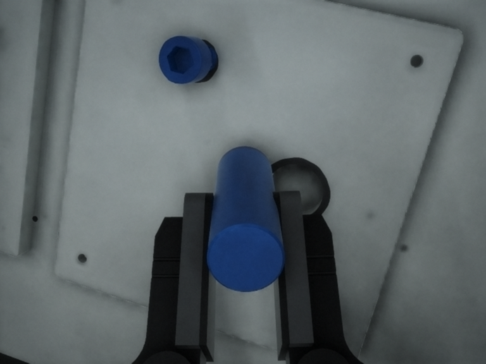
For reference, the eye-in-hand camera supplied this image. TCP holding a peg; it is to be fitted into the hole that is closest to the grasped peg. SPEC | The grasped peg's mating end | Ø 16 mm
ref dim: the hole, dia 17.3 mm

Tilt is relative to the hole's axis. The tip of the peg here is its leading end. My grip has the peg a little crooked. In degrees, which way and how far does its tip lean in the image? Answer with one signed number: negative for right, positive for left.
13.3°
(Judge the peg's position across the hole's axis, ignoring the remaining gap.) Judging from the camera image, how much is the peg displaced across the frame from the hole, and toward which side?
14 mm toward the left
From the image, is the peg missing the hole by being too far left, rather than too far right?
Yes
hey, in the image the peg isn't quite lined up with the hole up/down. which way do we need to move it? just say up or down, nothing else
down
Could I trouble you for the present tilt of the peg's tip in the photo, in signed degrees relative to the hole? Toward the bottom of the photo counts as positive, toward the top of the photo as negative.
-8.1°
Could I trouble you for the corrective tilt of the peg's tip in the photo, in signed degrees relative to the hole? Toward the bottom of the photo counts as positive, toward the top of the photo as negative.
+8.1°
